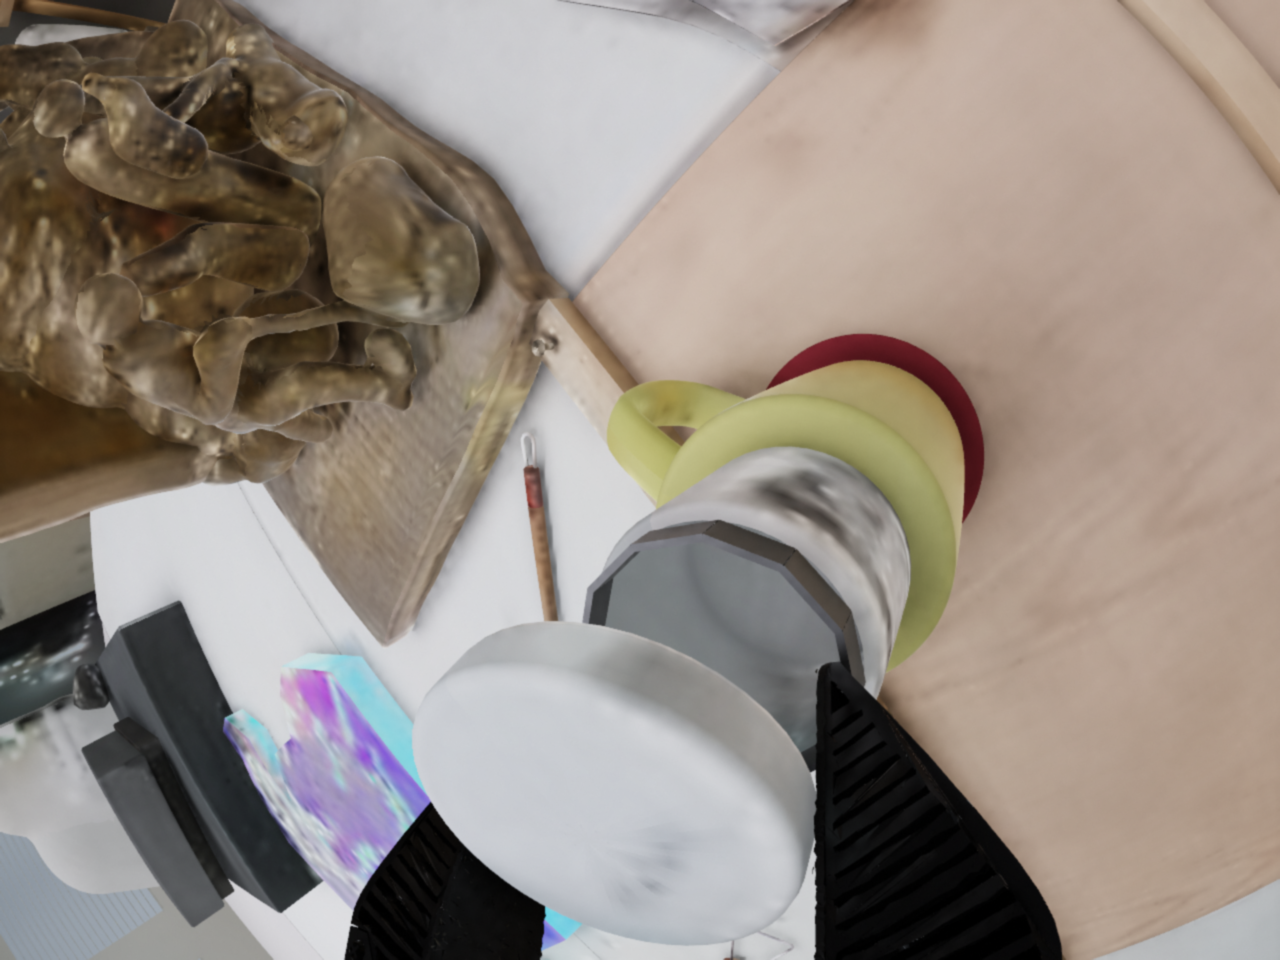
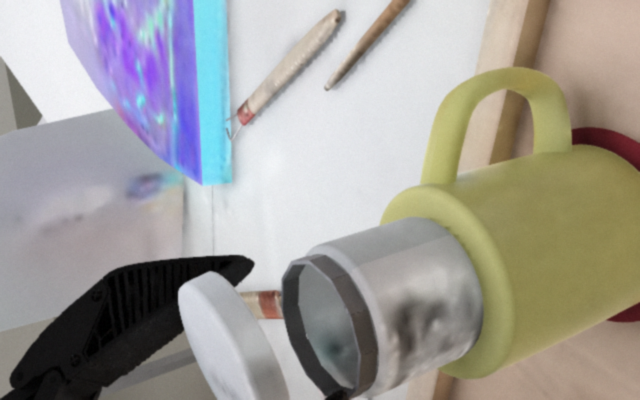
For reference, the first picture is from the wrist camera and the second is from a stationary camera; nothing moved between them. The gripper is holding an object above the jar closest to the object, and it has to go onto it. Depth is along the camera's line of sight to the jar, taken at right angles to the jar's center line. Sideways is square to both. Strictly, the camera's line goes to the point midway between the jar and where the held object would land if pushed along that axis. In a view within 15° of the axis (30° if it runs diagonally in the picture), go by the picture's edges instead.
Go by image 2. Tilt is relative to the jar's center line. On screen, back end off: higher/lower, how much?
Lower, 8°
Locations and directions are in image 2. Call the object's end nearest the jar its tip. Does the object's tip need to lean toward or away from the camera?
It needs to lean away from the camera.
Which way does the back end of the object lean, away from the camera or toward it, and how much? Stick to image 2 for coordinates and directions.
Away from the camera, 5 degrees.
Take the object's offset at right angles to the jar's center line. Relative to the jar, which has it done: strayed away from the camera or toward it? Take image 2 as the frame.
away
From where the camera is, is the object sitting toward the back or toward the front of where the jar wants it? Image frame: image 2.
back
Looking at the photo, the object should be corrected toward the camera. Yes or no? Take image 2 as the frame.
Yes
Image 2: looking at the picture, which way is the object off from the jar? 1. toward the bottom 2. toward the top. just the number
2
